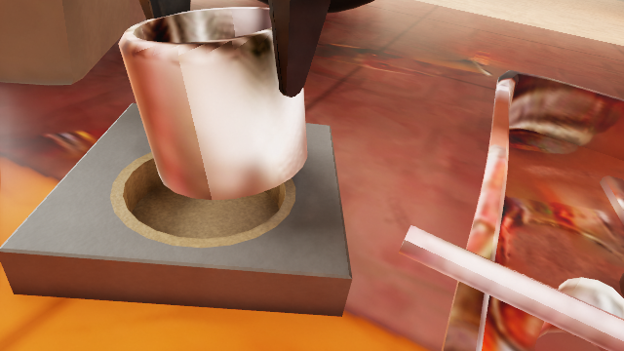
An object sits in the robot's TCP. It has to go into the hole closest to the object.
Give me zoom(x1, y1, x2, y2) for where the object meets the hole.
zoom(70, 0, 420, 350)
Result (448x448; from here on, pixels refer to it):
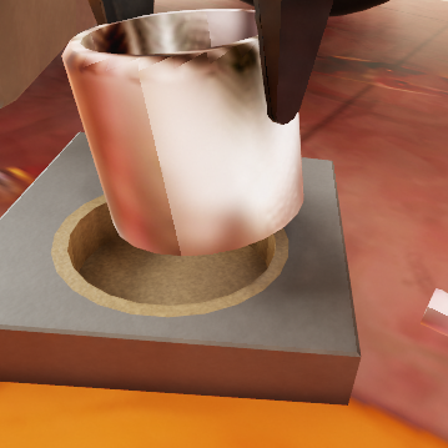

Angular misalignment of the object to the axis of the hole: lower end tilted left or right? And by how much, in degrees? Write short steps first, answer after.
Lower end at (210,199)
30 mm back along its center line: (191,95)
If it were straight, that would be at (214,96)
The difference has a component of 22.7 px left
At about 4.1 px/mm, that's 22.7 / 4.1 = 5.5 mm
Its upper end leans asin(5.5 / 30) = 11° that way, so its lower end points right
Answer: 11 degrees right

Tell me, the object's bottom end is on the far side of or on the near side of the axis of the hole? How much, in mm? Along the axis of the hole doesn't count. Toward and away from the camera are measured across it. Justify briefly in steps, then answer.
Lower end at (210,199), hole at (177,237)
Gap along the axis ≈ 7.5 mm
Pushed straight in, it lands at (210,222)
Its miss has a component of 15.6 px to the far side
Scale that way ≈ 2.0 px/mm
Offset = 15.6 / 2.0 = 7.8 mm
Answer: 7.8 mm to the far side
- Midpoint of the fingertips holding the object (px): (202,105)
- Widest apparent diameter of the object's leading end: 193 px
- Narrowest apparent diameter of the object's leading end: 93 px
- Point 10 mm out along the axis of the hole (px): (176,206)
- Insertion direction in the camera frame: [-0.14, 0.83, 0.54]
